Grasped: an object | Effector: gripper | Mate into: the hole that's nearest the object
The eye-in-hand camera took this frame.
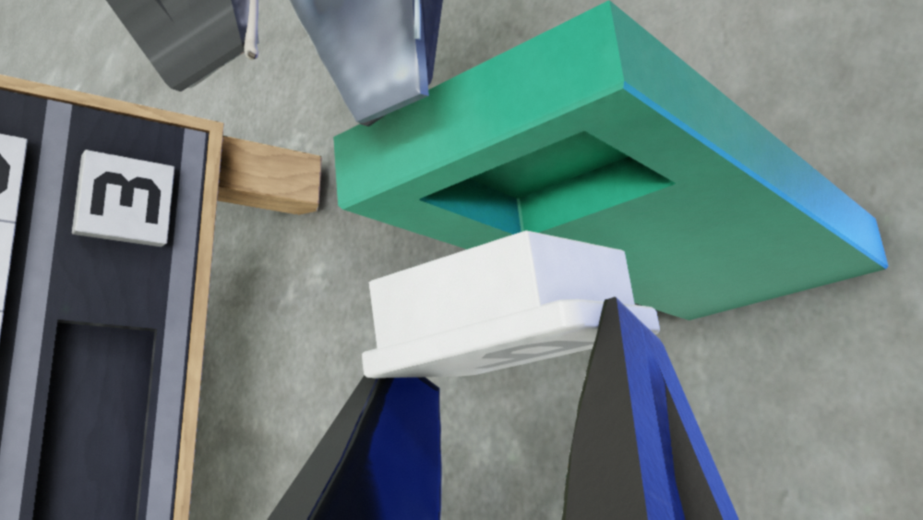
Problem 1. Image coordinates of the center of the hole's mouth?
[549, 191]
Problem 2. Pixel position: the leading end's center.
[498, 265]
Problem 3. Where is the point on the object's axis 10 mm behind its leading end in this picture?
[511, 347]
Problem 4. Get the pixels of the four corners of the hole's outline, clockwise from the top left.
[417, 199], [584, 130], [676, 183], [523, 237]
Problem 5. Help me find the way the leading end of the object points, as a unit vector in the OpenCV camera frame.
[-0.15, -0.96, 0.22]
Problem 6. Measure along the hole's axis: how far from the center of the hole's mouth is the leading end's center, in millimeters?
13.5 mm
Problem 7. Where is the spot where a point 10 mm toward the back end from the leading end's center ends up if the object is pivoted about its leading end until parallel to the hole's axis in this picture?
[508, 345]
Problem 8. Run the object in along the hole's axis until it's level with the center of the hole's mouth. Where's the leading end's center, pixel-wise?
[485, 163]
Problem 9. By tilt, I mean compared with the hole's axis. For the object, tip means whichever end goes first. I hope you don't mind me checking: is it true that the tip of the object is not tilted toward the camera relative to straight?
No
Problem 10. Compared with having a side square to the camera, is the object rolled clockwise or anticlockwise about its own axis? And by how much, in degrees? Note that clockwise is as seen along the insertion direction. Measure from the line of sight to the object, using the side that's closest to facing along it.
anticlockwise, 34 degrees
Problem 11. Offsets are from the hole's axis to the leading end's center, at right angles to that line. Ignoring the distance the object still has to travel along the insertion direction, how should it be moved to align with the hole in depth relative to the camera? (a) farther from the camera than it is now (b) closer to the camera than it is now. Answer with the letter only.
a
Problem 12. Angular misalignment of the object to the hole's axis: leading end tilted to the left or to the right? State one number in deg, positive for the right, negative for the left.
-2
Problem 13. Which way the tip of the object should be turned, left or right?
It should be turned to the right.
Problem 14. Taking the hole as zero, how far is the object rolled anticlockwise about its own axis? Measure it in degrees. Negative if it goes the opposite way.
0
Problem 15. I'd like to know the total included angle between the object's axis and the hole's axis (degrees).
6 degrees
